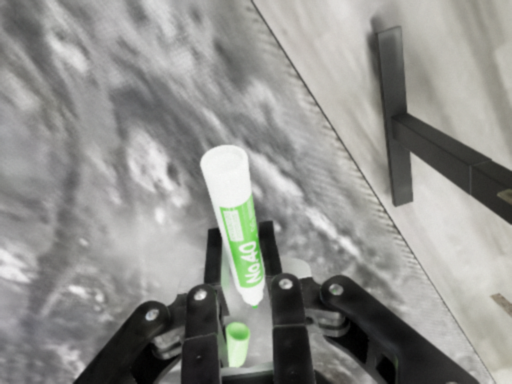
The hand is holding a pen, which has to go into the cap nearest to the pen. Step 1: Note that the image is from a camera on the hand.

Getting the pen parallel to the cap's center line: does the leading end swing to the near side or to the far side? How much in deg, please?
near side, 23 degrees
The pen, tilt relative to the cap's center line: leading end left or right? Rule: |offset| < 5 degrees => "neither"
right
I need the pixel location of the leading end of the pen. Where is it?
(255, 306)
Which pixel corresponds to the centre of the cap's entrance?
(238, 331)
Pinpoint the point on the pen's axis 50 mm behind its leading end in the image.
(244, 258)
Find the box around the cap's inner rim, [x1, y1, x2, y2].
[228, 323, 248, 339]
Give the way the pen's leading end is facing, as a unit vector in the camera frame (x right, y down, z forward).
[0.10, 0.70, 0.70]
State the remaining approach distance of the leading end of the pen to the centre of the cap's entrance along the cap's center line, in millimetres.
23.2 mm
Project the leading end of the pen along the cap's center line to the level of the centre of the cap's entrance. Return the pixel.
(246, 333)
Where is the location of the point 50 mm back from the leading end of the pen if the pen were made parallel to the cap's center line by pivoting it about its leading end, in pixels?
(275, 238)
